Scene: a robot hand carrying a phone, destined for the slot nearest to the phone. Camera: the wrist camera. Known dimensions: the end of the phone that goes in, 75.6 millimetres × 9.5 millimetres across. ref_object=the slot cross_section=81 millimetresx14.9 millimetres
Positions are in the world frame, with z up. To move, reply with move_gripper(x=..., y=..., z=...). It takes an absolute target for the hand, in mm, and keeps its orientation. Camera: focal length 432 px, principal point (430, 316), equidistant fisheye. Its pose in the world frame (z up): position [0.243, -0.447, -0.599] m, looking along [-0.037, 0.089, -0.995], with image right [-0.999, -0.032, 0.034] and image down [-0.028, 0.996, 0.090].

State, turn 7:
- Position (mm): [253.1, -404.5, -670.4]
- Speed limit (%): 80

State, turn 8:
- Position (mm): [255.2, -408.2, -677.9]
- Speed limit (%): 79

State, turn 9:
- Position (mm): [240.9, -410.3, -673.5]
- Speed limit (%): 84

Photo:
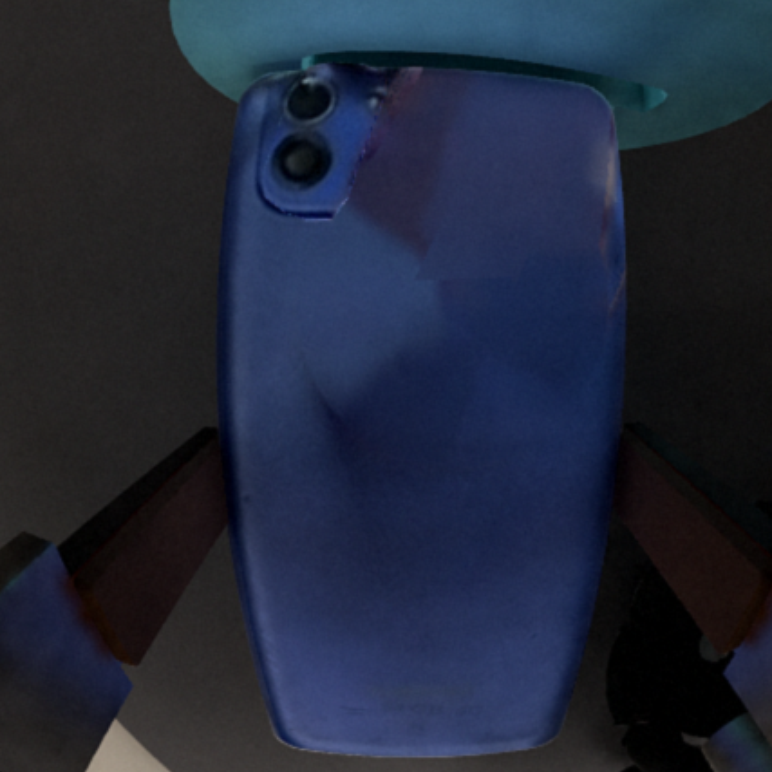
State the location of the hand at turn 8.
[255.2, -408.2, -677.9]
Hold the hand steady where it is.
move_gripper(x=240.9, y=-410.3, z=-673.5)
